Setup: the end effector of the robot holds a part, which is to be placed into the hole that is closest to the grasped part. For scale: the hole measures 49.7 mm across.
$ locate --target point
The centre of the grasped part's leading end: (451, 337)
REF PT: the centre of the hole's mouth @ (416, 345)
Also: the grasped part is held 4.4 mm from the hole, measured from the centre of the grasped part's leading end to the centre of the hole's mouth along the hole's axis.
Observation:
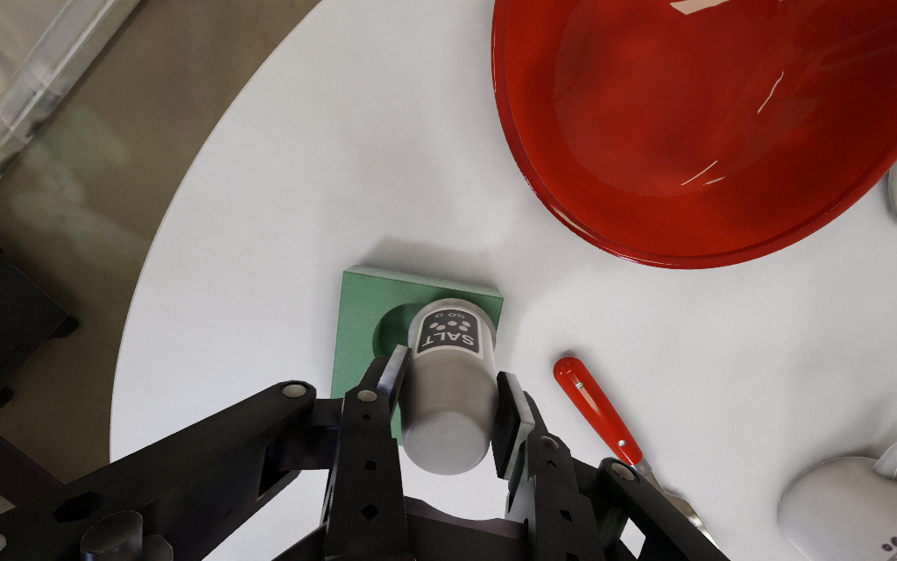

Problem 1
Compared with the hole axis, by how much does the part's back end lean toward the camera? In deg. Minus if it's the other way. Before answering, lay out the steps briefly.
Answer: If it were straight, the part would be seen about 22° from end-on
It's seen about 28° from end-on
Its back end leans 28 - 22 = 6° away from the camera, so its leading end points toward the camera
=> -6

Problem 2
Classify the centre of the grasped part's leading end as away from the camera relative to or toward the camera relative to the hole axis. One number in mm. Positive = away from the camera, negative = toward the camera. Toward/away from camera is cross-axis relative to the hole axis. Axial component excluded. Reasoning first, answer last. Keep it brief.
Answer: Leading end at (451, 337), hole at (416, 345)
Gap along the axis ≈ 4.4 mm
Pushed straight in, it lands at (451, 334)
Its miss has a component of 15.4 px toward the camera
Scale that way ≈ 1.7 px/mm
Offset = 15.4 / 1.7 = 9.1 mm
=> -9.1
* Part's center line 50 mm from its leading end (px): (448, 400)
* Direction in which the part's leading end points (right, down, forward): [0.04, -0.30, 0.95]
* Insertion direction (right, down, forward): [0.01, -0.21, 0.98]
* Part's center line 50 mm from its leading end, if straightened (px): (451, 389)
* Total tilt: 6°
